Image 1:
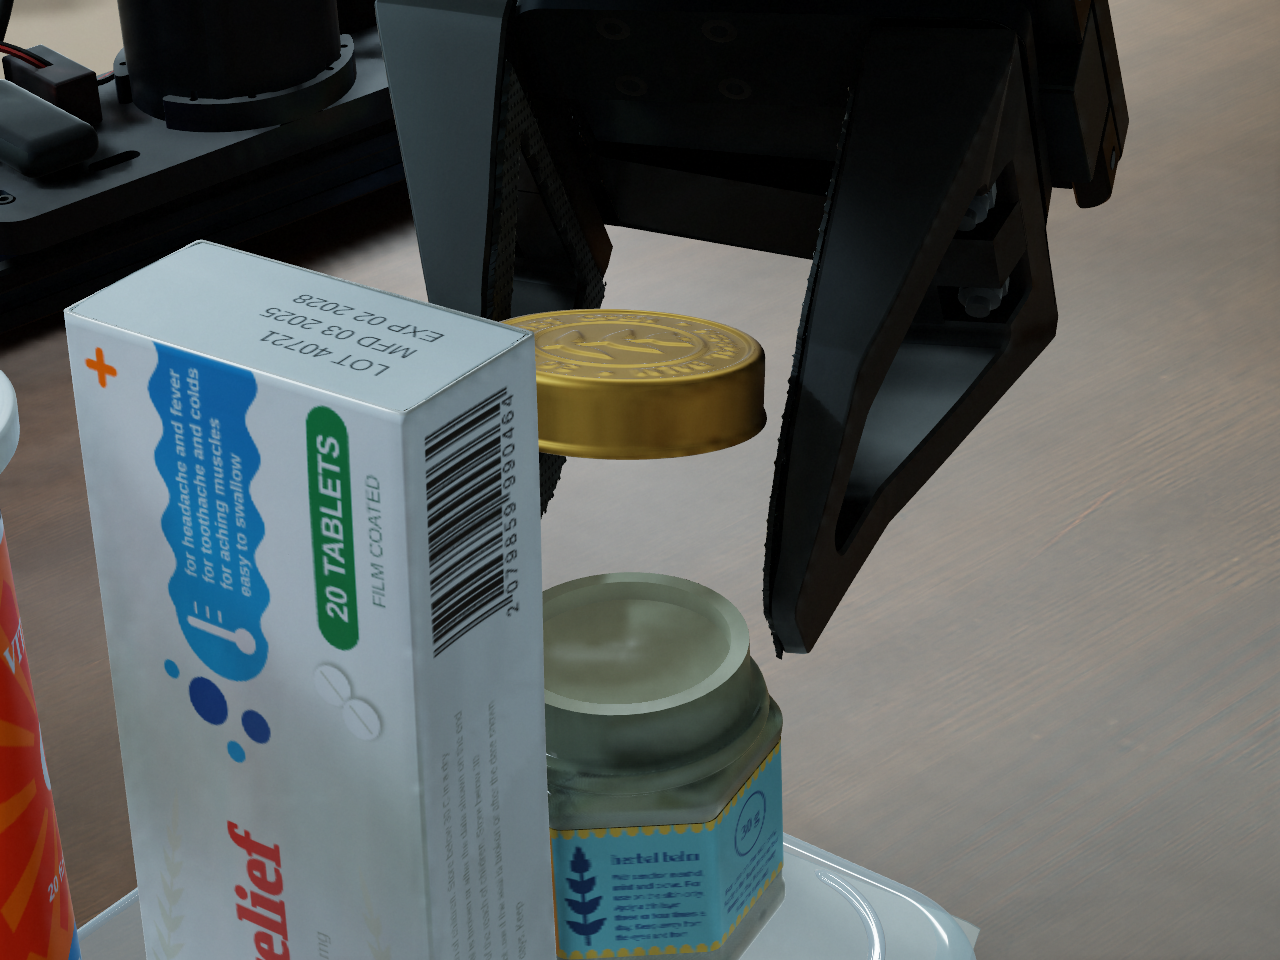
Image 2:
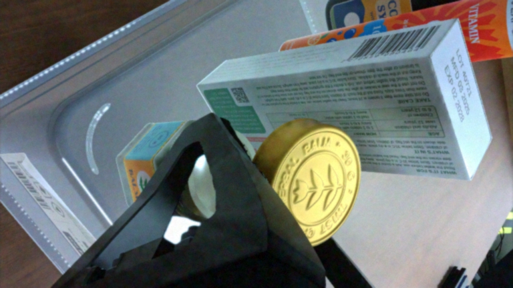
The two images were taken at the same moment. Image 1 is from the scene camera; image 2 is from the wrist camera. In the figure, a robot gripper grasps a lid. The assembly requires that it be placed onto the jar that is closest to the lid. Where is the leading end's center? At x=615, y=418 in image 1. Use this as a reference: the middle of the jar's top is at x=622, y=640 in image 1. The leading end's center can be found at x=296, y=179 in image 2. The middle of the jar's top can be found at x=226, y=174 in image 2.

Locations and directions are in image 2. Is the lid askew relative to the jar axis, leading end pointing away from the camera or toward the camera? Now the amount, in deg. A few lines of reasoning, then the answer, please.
Leading end at x=296, y=179
10 mm back along its center line: x=318, y=188
If it were straight, that would be at x=321, y=181
The difference has a component of 2.3 px toward the camera
At about 2.0 px/mm, that's 2.3 / 2.0 = 1.2 mm
Its rear end leans asin(1.2 / 10) = 7° that way, so its leading end points away from the camera
Answer: Away, 7 degrees
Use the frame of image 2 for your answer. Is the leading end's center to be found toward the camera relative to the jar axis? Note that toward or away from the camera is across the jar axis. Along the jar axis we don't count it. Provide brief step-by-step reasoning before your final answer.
Image 2: leading end at x=296, y=179, jar at x=226, y=174
Image 1: leading end at x=615, y=418, jar at x=622, y=640
Let g be the gap along the axis, d the offset away from image 2's camera, and s the offset downward in image 2
s ≈ 0.1 mm
In image 2 it looks 22.7 mm out along the axis: 0.65 g + 0.76 d = 22.7
In image 1 it looks 29.6 mm out along the axis: 0.83 g - 0.09 d + 0.55 s = 29.6
Solving: g = 35.5 mm, d = -0.5 mm
Answer: Yes
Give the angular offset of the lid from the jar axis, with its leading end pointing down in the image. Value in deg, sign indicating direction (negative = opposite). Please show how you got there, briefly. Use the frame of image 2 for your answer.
Leading end at x=296, y=179
10 mm back along its center line: x=318, y=188
If it were straight, that would be at x=321, y=181
The difference has a component of 7.2 px down in the image
At about 3.29 px/mm, that's 7.2 / 3.29 = 2.2 mm
Its rear end leans asin(2.2 / 10) = 13° that way, so its leading end points up in the image
Answer: -13
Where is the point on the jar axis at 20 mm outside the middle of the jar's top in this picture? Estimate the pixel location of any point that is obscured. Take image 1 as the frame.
x=615, y=518
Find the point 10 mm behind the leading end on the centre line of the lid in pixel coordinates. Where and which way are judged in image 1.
x=617, y=345
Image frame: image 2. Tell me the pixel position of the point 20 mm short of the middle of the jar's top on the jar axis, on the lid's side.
x=263, y=177
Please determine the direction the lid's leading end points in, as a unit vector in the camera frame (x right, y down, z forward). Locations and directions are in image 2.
[-0.58, -0.20, 0.79]
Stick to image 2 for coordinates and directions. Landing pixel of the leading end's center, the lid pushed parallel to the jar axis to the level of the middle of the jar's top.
x=224, y=174
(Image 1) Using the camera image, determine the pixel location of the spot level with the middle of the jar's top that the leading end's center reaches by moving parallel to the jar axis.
x=627, y=639
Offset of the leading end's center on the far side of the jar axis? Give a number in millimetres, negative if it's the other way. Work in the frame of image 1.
0.2
